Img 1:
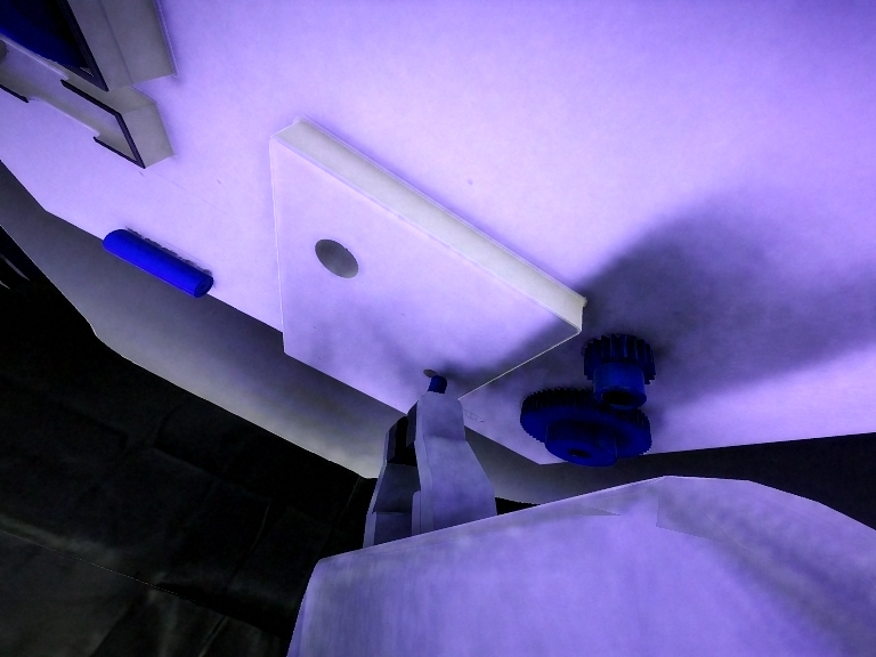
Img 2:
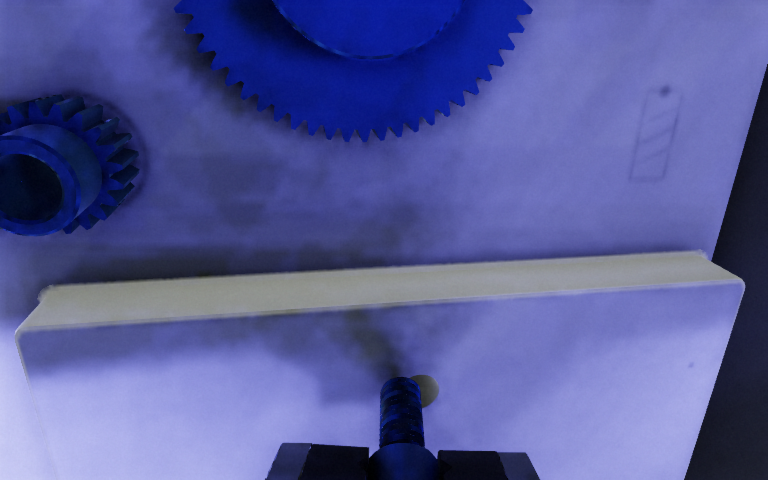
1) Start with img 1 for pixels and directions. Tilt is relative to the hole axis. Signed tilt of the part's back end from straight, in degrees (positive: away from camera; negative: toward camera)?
-11°
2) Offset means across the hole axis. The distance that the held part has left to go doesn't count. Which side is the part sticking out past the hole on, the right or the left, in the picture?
right
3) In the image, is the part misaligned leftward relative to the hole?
No
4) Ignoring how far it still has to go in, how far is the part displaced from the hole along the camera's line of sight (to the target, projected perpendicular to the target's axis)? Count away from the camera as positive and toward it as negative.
-4 mm
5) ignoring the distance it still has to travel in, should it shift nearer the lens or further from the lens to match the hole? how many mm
further from the lens, 4 mm
